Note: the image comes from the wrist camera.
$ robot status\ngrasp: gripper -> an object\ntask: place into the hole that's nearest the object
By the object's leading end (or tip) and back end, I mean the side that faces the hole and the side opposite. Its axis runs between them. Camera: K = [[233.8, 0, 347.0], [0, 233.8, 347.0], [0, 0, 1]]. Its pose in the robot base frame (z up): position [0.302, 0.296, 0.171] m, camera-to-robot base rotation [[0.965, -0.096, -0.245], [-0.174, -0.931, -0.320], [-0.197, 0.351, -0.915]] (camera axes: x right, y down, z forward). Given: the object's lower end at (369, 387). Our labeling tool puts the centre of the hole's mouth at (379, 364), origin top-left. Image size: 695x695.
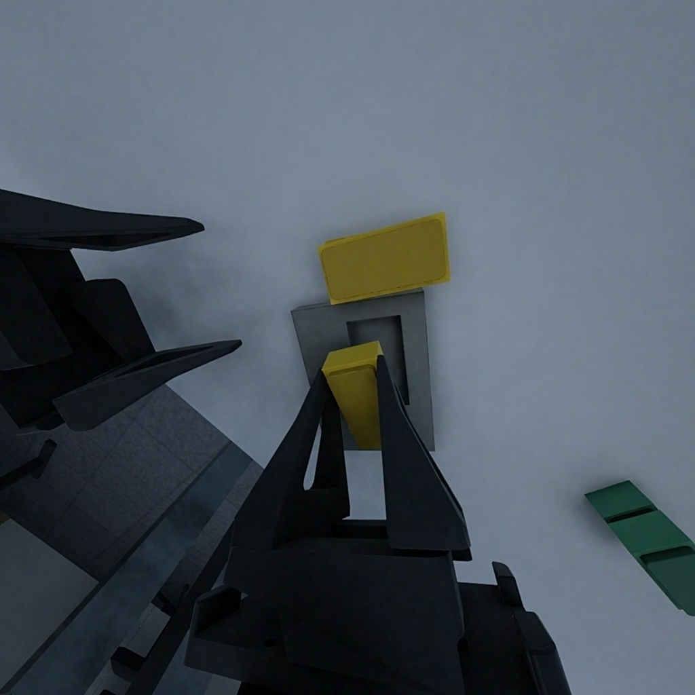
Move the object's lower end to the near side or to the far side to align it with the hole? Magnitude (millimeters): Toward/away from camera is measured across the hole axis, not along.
8.4 mm to the near side
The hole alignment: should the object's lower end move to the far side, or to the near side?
near side
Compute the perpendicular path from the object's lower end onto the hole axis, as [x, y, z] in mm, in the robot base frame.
[6.1, 6.9, 0.0]
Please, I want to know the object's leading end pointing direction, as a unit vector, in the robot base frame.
[-0.01, 0.15, -0.99]
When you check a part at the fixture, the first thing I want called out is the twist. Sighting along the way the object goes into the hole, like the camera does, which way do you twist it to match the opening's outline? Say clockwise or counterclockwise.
clockwise
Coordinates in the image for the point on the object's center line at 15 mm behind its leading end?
(366, 403)
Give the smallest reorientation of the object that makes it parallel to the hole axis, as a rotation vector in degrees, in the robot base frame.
[-9, 0, 0]
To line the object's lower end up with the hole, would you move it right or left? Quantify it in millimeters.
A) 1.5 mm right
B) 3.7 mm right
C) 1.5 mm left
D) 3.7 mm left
B
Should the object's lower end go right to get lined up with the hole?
yes
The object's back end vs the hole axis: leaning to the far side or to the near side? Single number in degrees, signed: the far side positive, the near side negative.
8
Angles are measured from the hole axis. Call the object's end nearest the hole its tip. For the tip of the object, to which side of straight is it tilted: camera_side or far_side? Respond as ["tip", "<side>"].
["tip", "camera_side"]
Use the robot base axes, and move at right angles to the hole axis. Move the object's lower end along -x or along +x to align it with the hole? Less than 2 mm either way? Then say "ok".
+x
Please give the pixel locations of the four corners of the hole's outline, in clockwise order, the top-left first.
(346, 321), (400, 314), (409, 405), (361, 406)
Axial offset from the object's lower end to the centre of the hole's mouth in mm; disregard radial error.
19.2 mm
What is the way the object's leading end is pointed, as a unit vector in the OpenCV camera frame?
[0.16, -0.49, 0.86]
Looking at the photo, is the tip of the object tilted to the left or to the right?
To the left.
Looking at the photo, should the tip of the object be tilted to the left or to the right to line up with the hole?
To the right.
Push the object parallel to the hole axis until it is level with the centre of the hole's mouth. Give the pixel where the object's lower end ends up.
(372, 374)
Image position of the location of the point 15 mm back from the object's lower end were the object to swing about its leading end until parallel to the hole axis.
(366, 400)
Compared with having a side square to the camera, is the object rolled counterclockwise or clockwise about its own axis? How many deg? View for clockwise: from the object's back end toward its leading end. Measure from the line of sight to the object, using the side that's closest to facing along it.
23° counterclockwise
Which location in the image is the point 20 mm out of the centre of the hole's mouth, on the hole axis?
(376, 378)
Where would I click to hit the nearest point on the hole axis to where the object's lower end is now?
(376, 377)
